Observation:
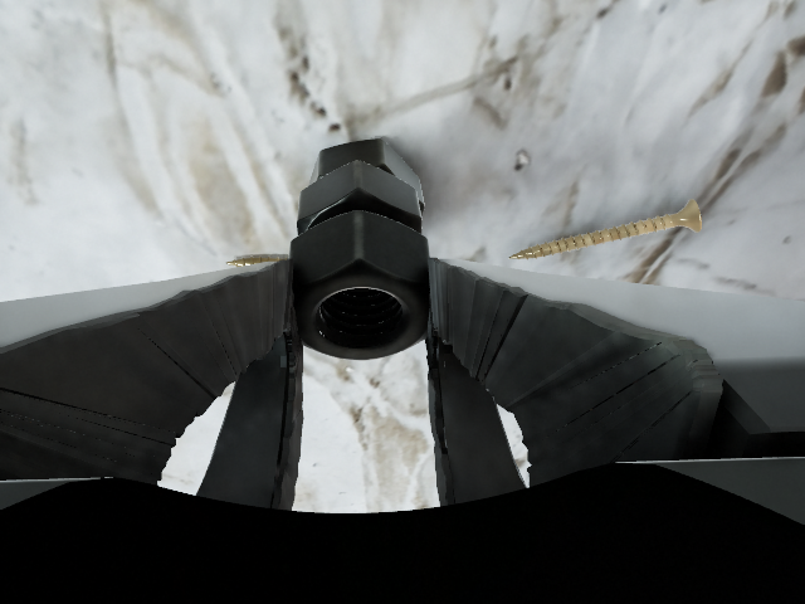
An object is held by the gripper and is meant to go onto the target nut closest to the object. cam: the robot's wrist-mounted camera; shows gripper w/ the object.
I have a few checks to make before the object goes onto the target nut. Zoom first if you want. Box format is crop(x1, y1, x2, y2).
crop(180, 130, 440, 390)
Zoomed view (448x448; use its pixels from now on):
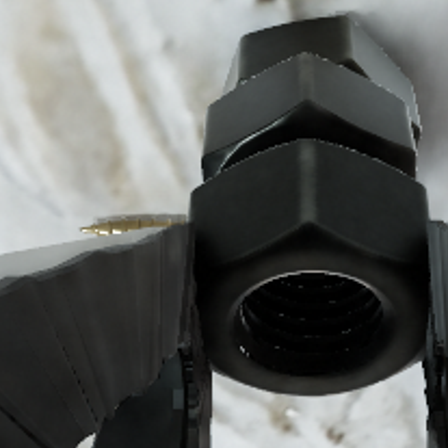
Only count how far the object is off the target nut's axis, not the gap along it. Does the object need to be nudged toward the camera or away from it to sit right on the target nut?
Away from it
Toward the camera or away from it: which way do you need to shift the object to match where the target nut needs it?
Away
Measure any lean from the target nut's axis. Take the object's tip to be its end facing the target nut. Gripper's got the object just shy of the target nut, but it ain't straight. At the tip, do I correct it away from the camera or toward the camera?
Away
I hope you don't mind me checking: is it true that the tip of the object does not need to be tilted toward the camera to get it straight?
Yes
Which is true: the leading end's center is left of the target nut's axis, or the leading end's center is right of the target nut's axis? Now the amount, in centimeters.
0.02 cm left
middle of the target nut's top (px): (311, 212)
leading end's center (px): (310, 227)
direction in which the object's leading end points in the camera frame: [-0.06, -0.76, 0.64]
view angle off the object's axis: 46°
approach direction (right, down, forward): [-0.08, -0.64, 0.76]
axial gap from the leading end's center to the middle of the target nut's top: 0.63 cm
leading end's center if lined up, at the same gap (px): (313, 251)
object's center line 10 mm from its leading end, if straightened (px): (313, 296)
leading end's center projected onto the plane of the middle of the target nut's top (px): (309, 189)
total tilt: 10°
